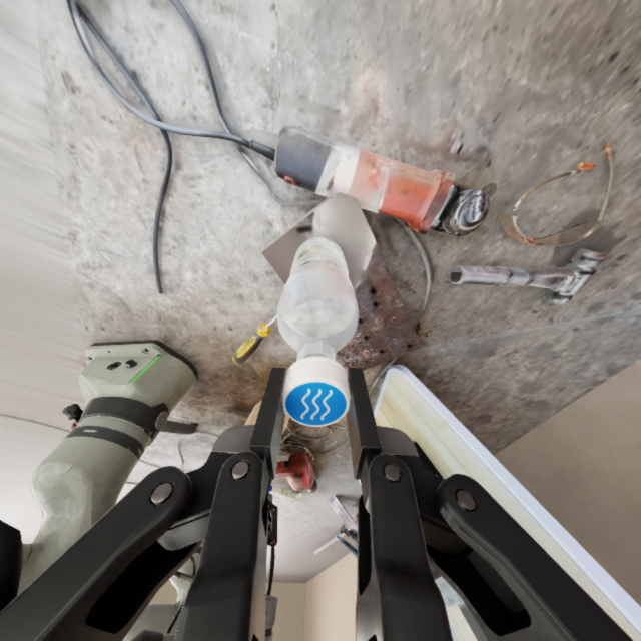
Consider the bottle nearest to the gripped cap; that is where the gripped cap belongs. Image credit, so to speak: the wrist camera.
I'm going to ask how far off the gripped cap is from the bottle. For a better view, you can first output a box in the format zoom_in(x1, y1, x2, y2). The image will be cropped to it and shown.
zoom_in(210, 270, 410, 470)
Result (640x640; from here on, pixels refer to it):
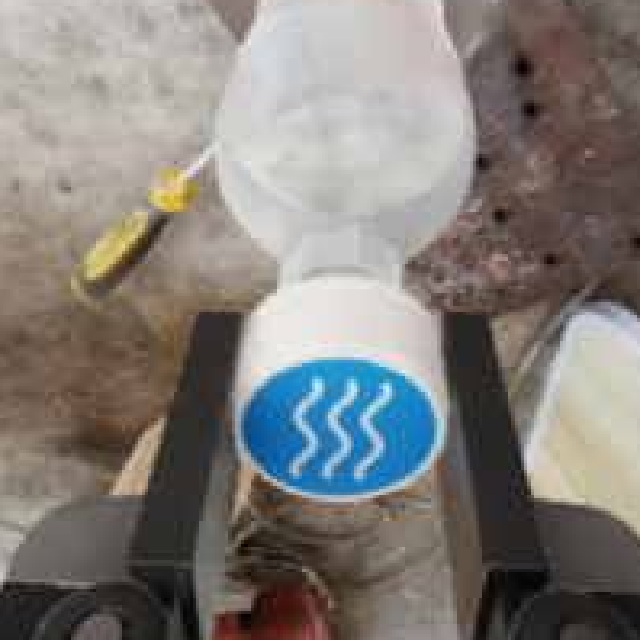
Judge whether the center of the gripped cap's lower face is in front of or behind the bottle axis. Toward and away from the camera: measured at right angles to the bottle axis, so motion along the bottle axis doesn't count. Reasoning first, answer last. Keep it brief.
Leading end at (341, 358), bottle at (340, 306)
Gap along the axis ≈ 27.6 mm
Pushed straight on, it lands at (343, 241)
Its miss has a component of 64.4 px toward the viewer
Scale that way ≈ 3.81 px/mm
Offset = 64.4 / 3.81 = 16.9 mm
Answer: in front
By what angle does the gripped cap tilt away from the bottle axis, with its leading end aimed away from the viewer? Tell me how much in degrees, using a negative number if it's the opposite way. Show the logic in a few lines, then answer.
If it were straight, the gripped cap would be seen about 50° from end-on
It's seen about 43° from end-on
Its tail end leans 50 - 43 = 7° toward the viewer, so its leading end points away from the viewer
Answer: 7
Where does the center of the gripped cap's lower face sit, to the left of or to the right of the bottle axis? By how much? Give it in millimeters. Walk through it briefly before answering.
Leading end at (341, 358), bottle at (340, 306)
Gap along the axis ≈ 27.6 mm
Pushed straight on, it lands at (343, 241)
Its miss has a component of 1.6 px to the right
Scale that way ≈ 5.13 px/mm
Offset = 1.6 / 5.13 = 0.3 mm
Answer: right, 0.3 mm
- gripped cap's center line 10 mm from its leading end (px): (340, 408)
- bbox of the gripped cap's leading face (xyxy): [238, 275, 444, 430]
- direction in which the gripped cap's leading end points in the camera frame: [0.00, -0.46, 0.89]
